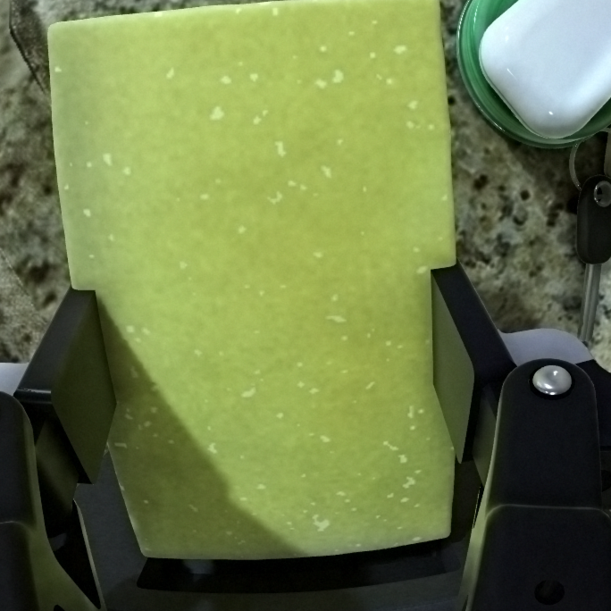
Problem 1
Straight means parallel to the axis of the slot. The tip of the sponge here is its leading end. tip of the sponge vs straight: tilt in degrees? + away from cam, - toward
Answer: +11°
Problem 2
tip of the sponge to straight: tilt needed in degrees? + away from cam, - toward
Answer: -11°
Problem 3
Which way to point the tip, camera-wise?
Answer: Toward the camera.
